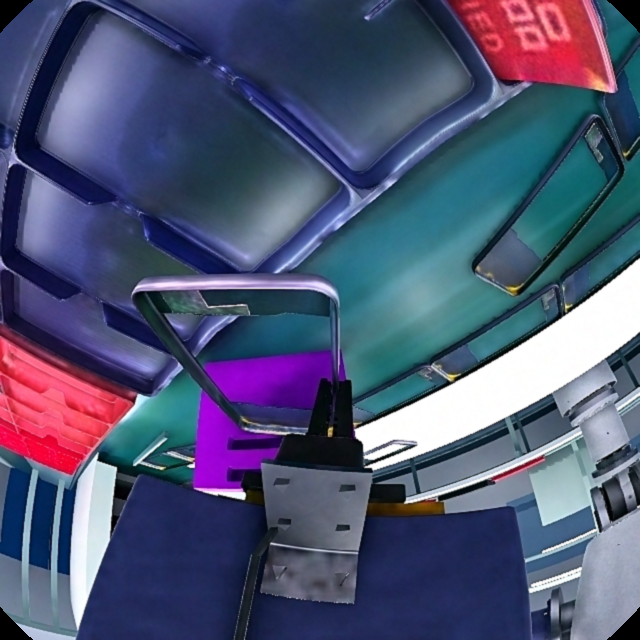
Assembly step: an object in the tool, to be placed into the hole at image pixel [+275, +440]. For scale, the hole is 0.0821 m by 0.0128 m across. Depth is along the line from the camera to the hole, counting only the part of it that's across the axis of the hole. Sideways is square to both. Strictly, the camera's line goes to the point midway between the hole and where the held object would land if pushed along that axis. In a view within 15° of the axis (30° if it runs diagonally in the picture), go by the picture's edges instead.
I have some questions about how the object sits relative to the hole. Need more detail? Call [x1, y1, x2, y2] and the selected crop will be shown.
[120, 160, 460, 500]
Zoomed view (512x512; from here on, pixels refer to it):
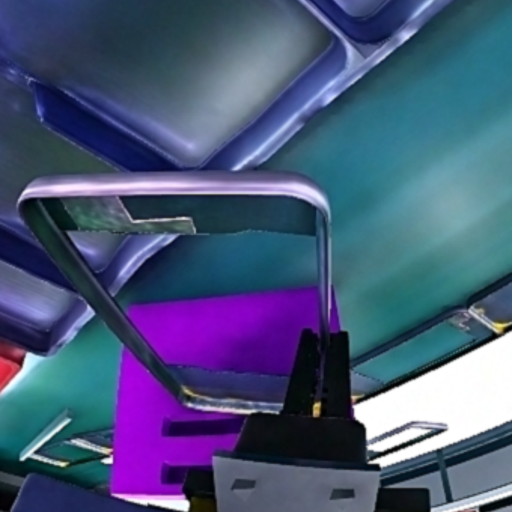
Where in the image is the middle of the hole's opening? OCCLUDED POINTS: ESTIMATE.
x=234, y=422
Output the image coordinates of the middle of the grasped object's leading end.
x=255, y=408
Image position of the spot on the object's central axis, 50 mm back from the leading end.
x=238, y=376
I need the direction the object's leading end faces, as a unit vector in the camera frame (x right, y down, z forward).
[0.05, 0.60, 0.79]
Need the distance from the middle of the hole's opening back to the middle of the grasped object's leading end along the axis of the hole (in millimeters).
5.1 mm
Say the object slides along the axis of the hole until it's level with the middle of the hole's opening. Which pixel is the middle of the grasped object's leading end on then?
x=256, y=411
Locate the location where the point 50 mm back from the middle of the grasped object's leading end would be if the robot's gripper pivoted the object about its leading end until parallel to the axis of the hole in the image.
x=237, y=370
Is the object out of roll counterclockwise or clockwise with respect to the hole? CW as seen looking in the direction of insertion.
clockwise
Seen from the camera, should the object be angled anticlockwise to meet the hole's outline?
Yes
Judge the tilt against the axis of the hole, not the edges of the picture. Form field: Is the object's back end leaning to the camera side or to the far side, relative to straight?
The back end leans 3° to the camera side.
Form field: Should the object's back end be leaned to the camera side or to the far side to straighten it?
The back end should be leaned 3° to the far side.
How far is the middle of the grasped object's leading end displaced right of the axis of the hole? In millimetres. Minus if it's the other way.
13.3
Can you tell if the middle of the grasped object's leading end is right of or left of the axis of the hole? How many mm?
right, 13.3 mm
